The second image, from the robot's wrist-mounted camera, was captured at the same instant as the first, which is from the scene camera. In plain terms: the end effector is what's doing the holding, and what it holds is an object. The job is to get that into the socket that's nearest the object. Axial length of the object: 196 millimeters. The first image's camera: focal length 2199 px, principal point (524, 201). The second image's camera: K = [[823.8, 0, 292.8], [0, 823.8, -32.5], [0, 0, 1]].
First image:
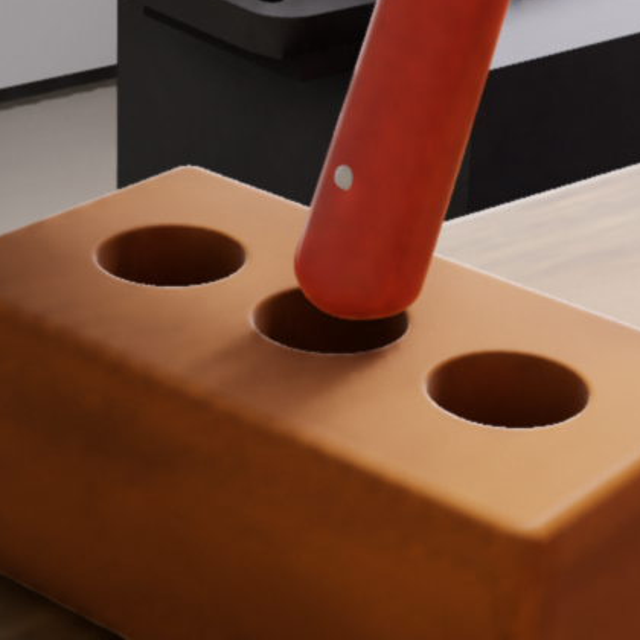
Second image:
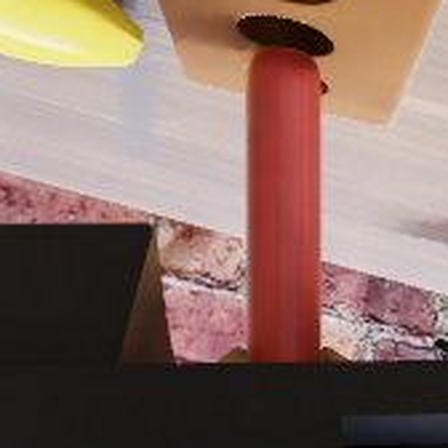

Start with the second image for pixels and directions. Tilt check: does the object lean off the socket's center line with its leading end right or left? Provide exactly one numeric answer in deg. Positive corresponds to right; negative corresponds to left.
-10

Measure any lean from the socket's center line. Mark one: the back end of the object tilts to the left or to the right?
right

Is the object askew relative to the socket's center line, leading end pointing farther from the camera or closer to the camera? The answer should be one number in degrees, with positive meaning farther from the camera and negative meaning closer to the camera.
-5

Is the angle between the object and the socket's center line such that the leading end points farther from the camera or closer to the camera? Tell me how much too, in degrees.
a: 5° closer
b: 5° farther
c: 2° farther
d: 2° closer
a
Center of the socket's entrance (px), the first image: (330, 318)
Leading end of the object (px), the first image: (346, 310)
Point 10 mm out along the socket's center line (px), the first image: (334, 247)
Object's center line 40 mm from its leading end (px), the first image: (419, 13)
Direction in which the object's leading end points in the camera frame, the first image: [-0.25, 0.92, 0.29]
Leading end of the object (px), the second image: (282, 49)
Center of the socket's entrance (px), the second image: (285, 36)
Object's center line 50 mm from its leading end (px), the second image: (262, 316)
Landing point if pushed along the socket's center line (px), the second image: (285, 41)
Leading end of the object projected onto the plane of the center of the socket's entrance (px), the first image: (345, 324)

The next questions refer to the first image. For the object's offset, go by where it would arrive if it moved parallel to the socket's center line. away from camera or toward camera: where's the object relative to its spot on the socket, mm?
toward camera, 1.5 mm

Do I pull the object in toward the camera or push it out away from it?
Push it out away from the camera, 1.5 mm.

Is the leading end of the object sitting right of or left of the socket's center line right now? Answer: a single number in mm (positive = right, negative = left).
+1.9

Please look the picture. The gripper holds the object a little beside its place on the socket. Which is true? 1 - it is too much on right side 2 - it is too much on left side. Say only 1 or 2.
1
